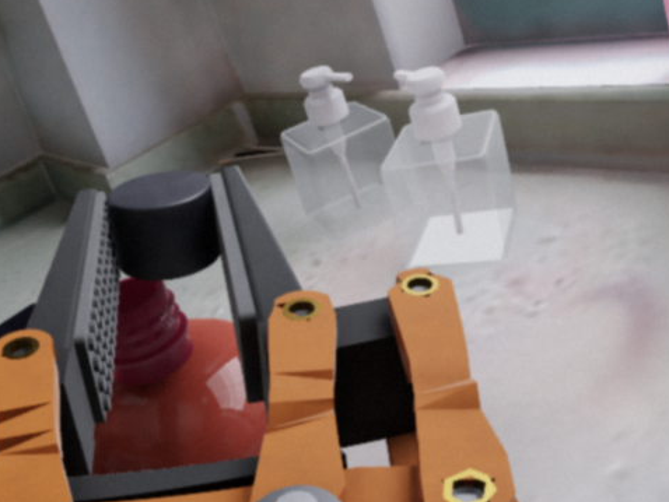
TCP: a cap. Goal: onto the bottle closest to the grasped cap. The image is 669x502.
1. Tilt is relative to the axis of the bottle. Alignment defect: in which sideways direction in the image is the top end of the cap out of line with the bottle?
Right
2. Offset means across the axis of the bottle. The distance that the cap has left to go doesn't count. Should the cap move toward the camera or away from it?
away
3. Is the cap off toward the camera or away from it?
toward
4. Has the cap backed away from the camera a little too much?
No
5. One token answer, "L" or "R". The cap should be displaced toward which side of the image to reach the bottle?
L
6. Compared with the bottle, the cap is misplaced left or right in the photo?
Right
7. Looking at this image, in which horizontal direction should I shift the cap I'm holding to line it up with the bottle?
To the left.
